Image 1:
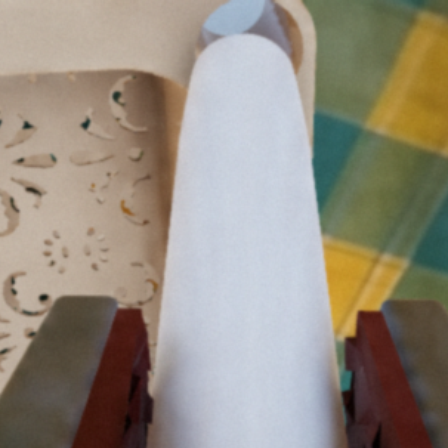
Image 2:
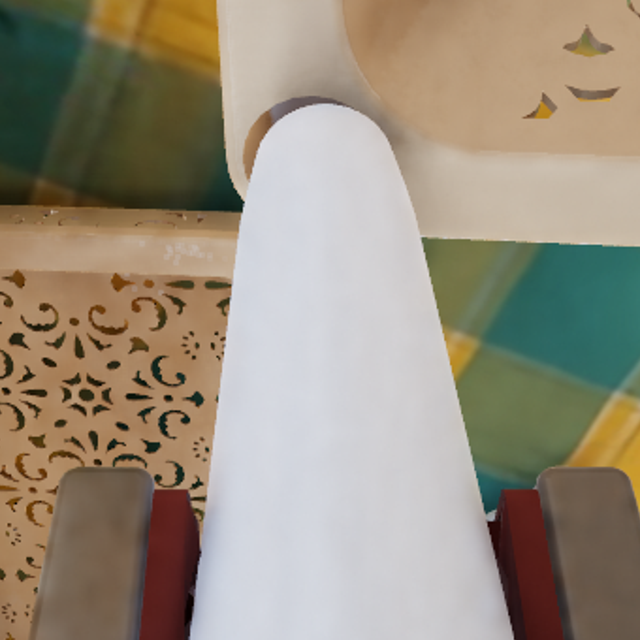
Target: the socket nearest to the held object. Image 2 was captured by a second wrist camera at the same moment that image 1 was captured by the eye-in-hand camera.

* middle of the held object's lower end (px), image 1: (243, 81)
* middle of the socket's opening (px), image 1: (249, 52)
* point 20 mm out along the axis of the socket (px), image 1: (267, 100)
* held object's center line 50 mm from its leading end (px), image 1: (245, 316)
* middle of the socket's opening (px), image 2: (314, 162)
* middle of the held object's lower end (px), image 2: (324, 170)
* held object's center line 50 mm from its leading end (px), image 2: (338, 420)
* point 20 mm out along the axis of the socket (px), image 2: (295, 257)
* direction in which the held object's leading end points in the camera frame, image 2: [0.00, -0.46, 0.89]
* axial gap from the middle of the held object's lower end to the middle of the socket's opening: 6.1 mm
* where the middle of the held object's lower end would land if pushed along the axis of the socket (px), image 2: (329, 144)
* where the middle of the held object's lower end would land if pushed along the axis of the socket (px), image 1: (238, 67)
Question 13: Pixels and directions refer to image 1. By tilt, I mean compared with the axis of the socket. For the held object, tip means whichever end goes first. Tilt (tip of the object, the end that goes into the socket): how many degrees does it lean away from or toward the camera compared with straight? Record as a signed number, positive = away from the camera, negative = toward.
-5.6°
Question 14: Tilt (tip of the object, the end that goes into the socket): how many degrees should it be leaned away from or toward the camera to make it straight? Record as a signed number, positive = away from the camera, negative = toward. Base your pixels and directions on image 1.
5.6°
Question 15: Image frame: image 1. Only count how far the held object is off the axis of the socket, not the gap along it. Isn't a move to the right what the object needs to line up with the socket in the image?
Yes
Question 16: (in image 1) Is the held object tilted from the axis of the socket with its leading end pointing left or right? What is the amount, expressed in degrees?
right, 8.3°
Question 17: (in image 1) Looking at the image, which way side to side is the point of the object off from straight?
Right
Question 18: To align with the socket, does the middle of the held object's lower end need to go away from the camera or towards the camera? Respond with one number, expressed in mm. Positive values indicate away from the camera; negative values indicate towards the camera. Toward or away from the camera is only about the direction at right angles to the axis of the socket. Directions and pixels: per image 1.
-1.6
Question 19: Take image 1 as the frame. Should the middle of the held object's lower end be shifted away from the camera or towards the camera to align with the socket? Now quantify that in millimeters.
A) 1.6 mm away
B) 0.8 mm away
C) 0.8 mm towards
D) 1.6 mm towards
D
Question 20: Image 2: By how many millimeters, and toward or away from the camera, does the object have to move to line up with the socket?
2.5 mm away from the camera.
